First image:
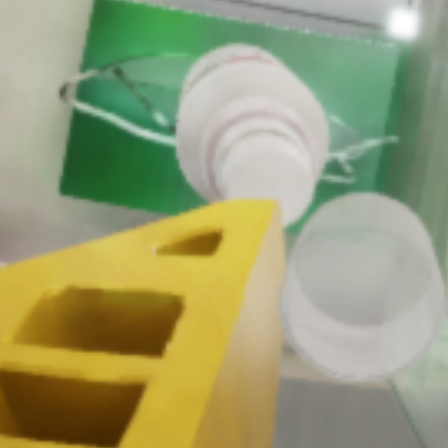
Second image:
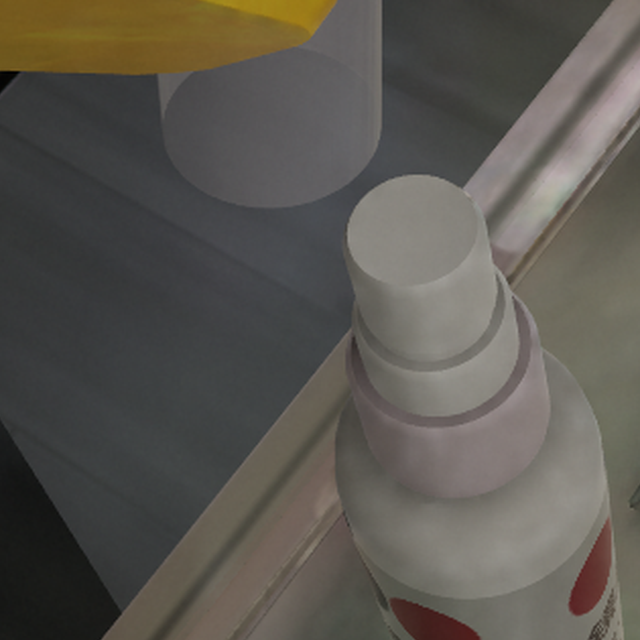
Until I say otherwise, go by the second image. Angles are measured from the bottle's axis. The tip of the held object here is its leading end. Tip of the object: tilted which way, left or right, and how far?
9.2° to the left

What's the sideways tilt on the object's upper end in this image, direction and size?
Right, 9.2°

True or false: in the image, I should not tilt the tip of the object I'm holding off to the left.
True

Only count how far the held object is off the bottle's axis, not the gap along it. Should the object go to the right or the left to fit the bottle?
It should go to the right.

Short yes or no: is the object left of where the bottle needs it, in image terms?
Yes

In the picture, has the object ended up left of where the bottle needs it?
Yes

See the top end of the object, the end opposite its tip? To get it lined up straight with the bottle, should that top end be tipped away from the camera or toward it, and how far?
Toward the camera, 4.1 degrees.

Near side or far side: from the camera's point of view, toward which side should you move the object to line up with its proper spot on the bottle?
Far side
